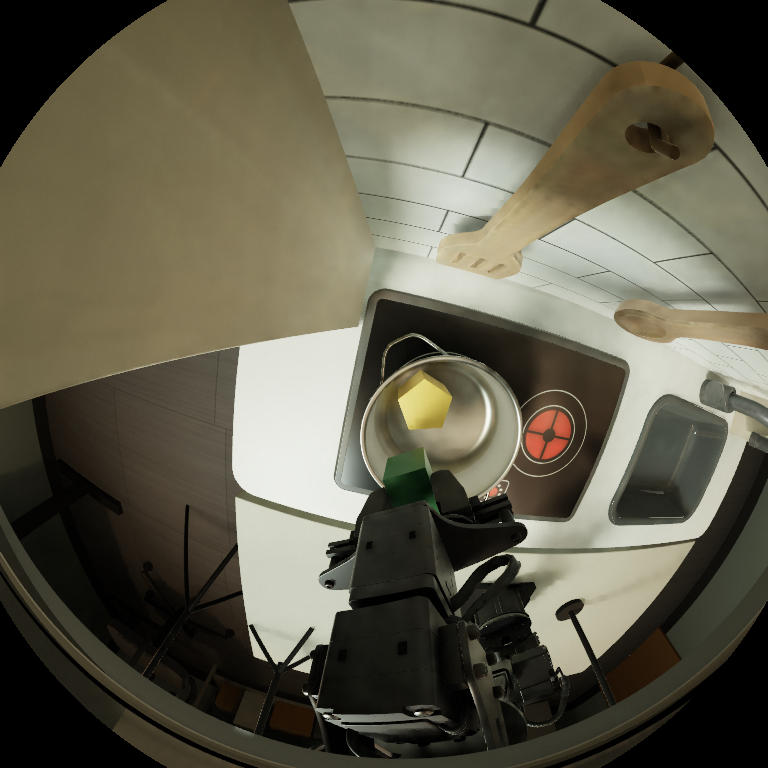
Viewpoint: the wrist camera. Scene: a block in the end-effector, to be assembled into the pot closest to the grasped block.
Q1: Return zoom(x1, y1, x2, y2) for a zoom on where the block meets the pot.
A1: zoom(180, 280, 560, 660)
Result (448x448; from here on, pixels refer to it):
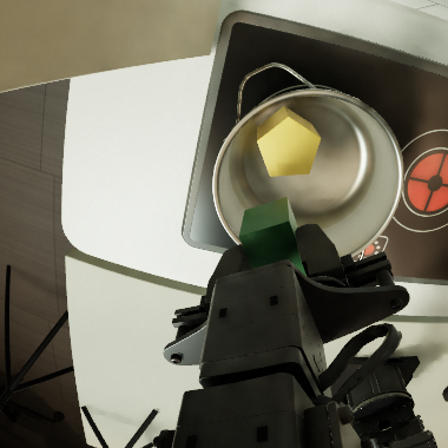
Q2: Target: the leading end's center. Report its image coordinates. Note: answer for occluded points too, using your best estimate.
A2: (276, 232)
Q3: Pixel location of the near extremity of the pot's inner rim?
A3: (293, 96)
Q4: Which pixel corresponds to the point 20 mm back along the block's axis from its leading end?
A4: (276, 247)
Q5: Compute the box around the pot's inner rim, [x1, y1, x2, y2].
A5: [217, 94, 399, 266]
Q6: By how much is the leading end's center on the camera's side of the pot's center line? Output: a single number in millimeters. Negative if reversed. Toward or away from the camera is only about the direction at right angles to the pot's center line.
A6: -17
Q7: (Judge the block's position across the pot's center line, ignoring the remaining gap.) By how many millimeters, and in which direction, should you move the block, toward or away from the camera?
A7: 17 mm toward the camera
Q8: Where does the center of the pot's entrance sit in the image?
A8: (311, 188)
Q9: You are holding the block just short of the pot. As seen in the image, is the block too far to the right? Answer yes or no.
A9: No
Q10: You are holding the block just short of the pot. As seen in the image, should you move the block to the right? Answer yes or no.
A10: Yes
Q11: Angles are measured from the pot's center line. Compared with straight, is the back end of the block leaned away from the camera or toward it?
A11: Toward the camera
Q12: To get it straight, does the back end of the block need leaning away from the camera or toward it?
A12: Away from the camera
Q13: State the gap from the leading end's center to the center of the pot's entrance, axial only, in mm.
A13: 13
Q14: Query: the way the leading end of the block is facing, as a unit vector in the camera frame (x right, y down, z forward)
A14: [0.09, -0.13, 0.99]
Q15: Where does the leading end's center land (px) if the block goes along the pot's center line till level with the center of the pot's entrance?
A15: (275, 221)
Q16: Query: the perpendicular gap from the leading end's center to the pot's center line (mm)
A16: 31
